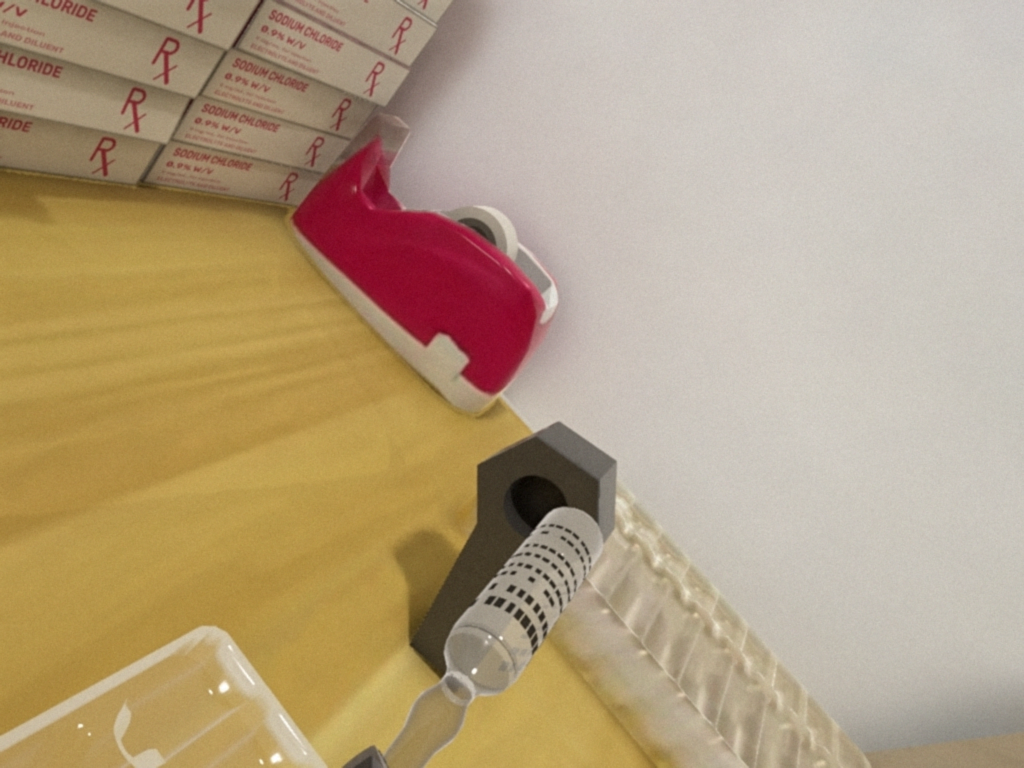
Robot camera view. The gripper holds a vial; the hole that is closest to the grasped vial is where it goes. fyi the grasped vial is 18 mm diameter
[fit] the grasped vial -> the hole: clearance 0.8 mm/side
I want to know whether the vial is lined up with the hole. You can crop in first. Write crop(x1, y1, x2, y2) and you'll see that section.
crop(440, 400, 700, 660)
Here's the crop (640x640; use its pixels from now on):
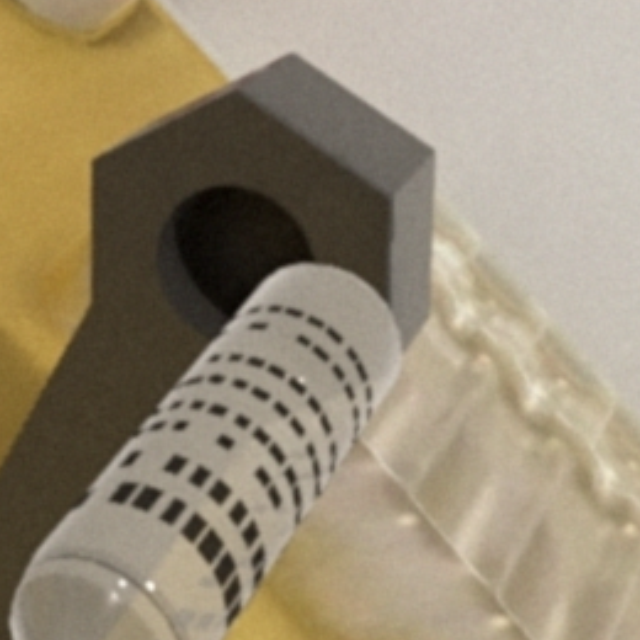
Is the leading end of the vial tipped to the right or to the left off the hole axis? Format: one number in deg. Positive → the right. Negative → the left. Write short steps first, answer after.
Leading end at (331, 328)
50 mm back along its center line: (111, 621)
If it were straight, that would be at (167, 525)
The difference has a component of 64.7 px to the left
At about 10.85 px/mm, that's 64.7 / 10.85 = 6.0 mm
Its rear end leans asin(6.0 / 50) = 7° that way, so its leading end points to the right
=> 7
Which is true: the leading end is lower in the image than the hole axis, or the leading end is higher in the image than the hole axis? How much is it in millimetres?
2.8 mm lower
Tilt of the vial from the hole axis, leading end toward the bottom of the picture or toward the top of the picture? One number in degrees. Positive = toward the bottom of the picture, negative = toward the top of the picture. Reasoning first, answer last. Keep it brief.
Leading end at (331, 328)
50 mm back along its center line: (111, 621)
If it were straight, that would be at (167, 525)
The difference has a component of 116.8 px toward the bottom of the picture
At about 10.72 px/mm, that's 116.8 / 10.72 = 10.9 mm
Its rear end leans asin(10.9 / 50) = 13° that way, so its leading end points toward the top of the picture
=> -13
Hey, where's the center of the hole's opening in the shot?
(234, 267)
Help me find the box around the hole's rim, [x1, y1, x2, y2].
[156, 185, 315, 347]
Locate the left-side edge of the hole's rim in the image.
(156, 257)
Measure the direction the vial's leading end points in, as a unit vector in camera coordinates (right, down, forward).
[0.46, -0.36, 0.81]
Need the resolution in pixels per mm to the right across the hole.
8.2
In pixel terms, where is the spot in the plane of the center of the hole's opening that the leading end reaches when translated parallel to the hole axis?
(350, 305)
